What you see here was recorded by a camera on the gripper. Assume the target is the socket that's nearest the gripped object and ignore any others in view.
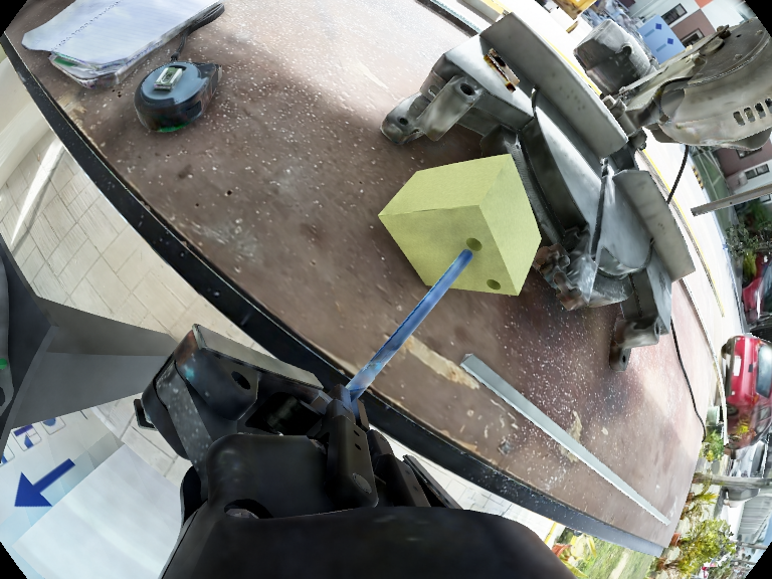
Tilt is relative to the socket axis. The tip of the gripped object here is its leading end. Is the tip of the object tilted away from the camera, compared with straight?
No
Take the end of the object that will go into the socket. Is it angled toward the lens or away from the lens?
Toward the lens
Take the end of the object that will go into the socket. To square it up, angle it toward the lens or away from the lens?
Away from the lens
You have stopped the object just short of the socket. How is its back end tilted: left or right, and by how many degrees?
Left, 7°
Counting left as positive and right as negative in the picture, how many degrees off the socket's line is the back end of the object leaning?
7°
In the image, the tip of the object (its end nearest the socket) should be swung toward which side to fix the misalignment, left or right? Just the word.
left
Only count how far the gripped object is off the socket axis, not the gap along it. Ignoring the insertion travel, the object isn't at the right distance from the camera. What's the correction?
Bring it closer to the camera.
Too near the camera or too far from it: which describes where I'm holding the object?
Too far from it.
